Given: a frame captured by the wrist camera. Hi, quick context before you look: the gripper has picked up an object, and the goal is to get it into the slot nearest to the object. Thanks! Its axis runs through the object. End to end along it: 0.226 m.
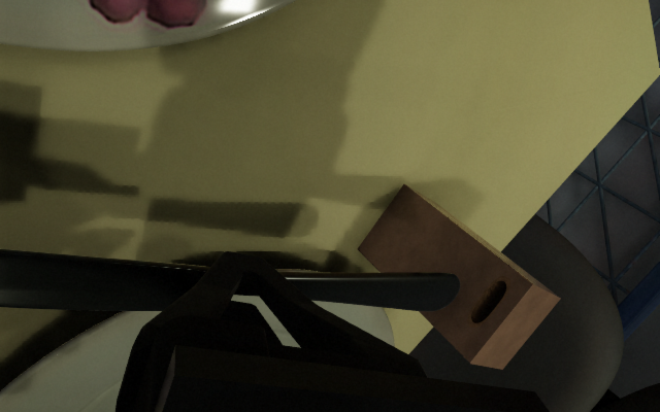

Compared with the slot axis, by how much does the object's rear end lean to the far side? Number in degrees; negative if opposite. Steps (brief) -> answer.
Leading end at [456, 293]
50 mm back along its center line: [369, 289]
If it were straight, that would be at [395, 270]
The difference has a component of 21.1 px to the far side
At about 2.08 px/mm, that's 21.1 / 2.08 = 10.1 mm
Its rear end leans asin(10.1 / 50) = 12° that way, so its leading end points to the near side
So: +12
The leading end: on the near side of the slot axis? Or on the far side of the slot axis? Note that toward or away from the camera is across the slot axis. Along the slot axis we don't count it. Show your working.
Leading end at [456, 293], slot at [488, 302]
Gap along the axis ≈ 25.0 mm
Pushed straight in, it lands at [481, 302]
Its miss has a component of 6.8 px to the far side
Scale that way ≈ 1.97 px/mm
Offset = 6.8 / 1.97 = 3.5 mm
So: Far side
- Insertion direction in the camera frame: [0.64, 0.29, 0.71]
